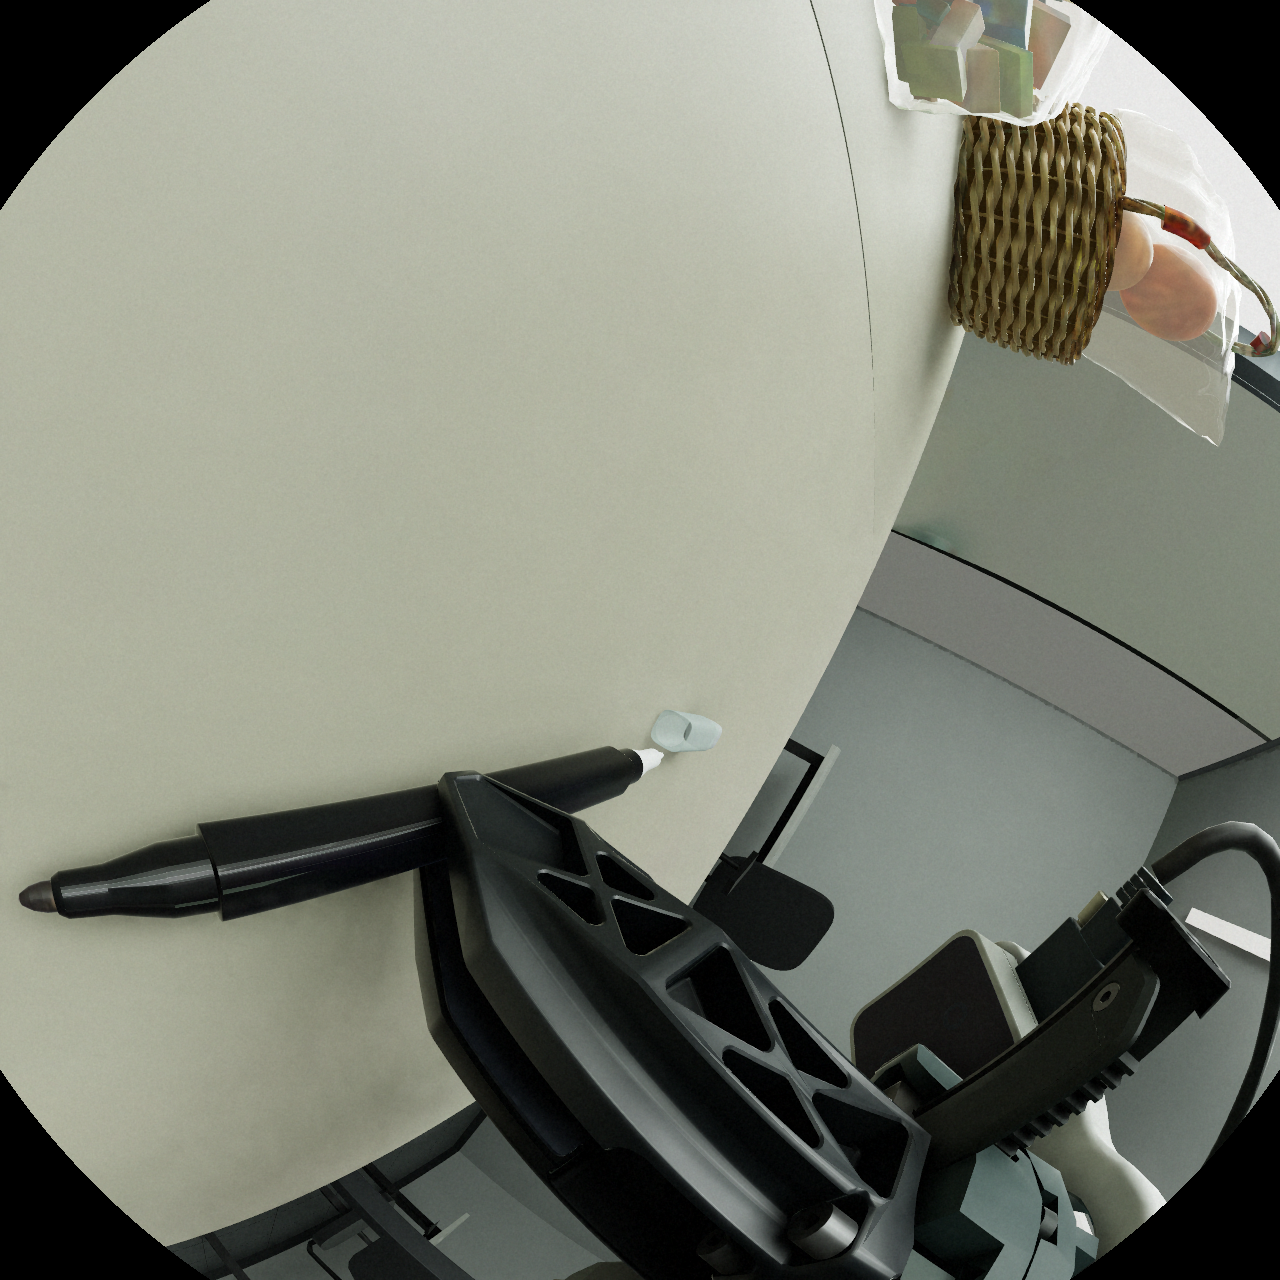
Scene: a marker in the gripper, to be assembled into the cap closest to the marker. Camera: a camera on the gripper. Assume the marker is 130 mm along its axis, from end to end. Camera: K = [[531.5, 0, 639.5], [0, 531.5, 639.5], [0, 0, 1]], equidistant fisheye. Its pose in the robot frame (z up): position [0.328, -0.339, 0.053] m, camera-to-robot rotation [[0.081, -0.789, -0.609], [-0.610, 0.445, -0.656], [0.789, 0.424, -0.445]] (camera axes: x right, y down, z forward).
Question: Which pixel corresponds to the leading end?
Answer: (662,754)

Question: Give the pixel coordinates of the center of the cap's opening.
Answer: (670,730)

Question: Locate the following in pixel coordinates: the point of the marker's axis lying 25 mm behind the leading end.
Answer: (609,772)

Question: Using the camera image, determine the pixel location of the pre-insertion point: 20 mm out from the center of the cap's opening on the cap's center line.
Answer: (640,728)

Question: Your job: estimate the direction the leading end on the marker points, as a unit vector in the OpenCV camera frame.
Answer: [0.49, 0.04, 0.87]

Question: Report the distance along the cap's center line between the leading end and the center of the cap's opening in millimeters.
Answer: 10.2 mm

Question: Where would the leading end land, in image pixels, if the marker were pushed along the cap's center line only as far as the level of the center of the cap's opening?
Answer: (676,754)

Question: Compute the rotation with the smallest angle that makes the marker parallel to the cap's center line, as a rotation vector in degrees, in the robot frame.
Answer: [0, 0, -10]

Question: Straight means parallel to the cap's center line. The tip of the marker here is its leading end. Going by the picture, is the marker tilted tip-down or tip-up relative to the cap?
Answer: tip-up

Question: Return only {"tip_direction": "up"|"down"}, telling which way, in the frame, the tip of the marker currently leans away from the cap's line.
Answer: {"tip_direction": "up"}

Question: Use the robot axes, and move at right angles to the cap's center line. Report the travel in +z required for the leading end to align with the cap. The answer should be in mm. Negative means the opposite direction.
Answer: -4.6

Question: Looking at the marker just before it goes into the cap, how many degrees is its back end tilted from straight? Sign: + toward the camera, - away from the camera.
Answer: -5.1°

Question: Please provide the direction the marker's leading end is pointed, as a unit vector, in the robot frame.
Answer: [-0.52, -0.85, 0.02]

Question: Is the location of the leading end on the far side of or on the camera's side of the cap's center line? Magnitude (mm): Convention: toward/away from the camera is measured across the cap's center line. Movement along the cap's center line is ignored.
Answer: 1.7 mm to the camera's side

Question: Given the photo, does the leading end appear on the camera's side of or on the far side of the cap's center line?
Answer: camera's side

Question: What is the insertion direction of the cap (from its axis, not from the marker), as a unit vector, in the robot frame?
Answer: [-0.66, -0.75, 0.01]

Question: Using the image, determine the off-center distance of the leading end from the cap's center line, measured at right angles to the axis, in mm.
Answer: 6.6
